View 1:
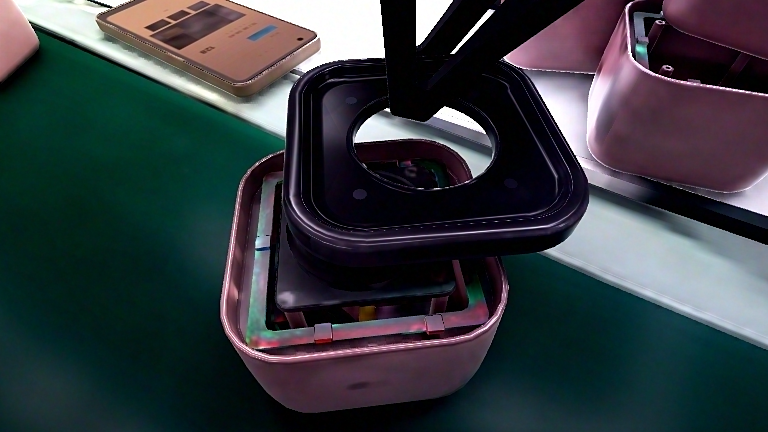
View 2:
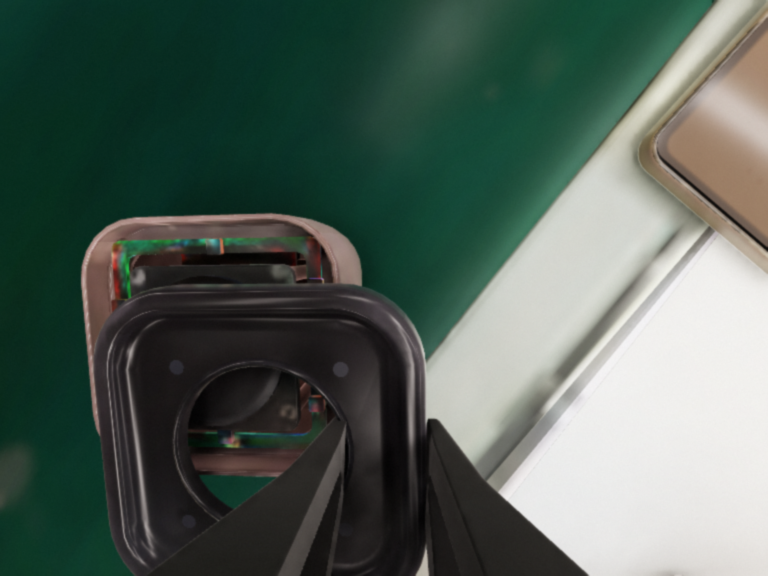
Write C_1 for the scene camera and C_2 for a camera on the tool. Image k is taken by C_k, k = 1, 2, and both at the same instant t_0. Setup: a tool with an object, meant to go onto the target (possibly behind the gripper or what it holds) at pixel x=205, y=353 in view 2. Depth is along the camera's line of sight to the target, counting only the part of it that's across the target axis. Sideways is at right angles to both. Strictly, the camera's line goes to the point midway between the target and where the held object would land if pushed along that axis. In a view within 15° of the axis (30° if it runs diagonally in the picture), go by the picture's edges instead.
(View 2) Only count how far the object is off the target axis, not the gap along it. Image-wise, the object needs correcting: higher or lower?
Higher

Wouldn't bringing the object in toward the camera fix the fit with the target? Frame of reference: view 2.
No
